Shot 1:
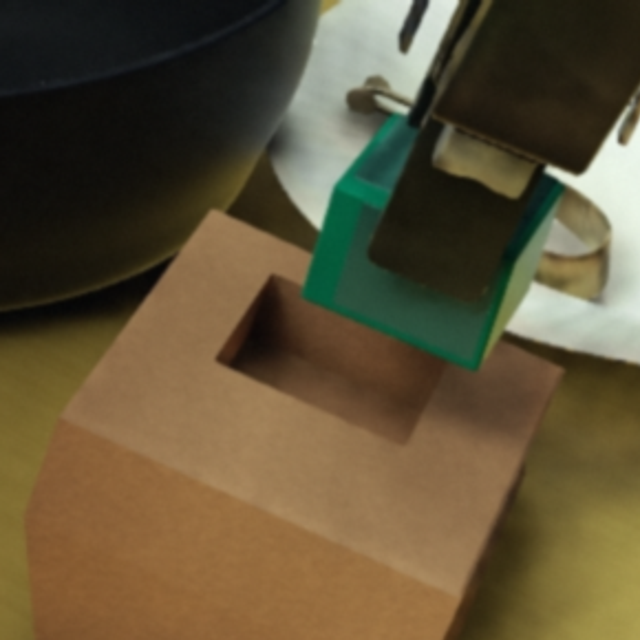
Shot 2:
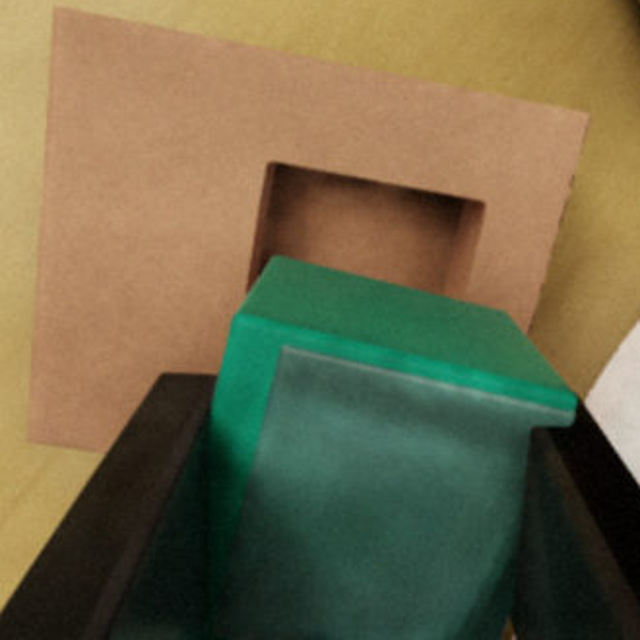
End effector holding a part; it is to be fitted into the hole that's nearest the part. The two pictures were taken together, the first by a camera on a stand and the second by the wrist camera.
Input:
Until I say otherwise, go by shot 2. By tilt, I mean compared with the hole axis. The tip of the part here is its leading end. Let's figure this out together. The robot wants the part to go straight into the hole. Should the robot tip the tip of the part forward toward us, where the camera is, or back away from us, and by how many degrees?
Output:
Forward toward us, 4 degrees.

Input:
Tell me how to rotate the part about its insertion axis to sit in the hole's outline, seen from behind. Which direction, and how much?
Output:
Counterclockwise, 3 degrees

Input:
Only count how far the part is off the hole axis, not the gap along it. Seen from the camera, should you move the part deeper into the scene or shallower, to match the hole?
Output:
Shallower

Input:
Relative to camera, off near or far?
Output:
Far

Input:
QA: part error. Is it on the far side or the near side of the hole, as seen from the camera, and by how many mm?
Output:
Far side, 9.3 mm
